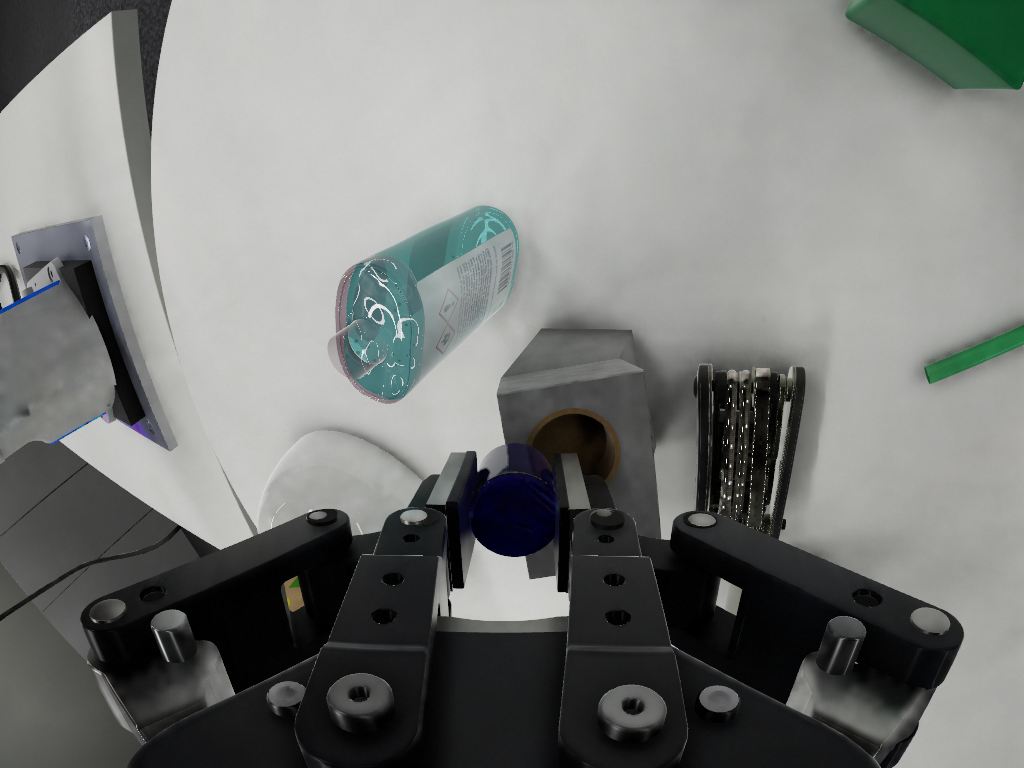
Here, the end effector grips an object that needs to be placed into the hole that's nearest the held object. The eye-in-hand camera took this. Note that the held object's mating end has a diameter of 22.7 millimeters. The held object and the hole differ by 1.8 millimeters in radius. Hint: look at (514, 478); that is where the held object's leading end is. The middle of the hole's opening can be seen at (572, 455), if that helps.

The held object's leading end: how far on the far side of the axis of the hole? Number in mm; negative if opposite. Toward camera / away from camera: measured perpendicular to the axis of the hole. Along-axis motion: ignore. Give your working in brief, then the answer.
Leading end at (514, 478), hole at (572, 455)
Gap along the axis ≈ 8.1 mm
Pushed straight in, it lands at (515, 470)
Its miss has a component of 5.2 px farther from the camera
Scale that way ≈ 3.11 px/mm
Offset = 5.2 / 3.11 = 1.7 mm
Final answer: 1.7
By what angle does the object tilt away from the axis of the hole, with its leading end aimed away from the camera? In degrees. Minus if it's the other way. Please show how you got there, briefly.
If it were straight, the object would be seen about 18° from end-on
It's seen about 21° from end-on
Its back end leans 21 - 18 = 3° farther from the camera, so its leading end points closer to the camera
Final answer: -3
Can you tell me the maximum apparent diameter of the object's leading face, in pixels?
76
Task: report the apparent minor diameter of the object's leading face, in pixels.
70
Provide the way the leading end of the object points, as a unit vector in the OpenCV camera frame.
[0.01, -0.18, 0.98]
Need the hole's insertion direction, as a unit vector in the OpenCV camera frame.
[0.01, -0.13, 0.99]
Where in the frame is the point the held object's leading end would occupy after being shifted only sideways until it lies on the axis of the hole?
(575, 463)
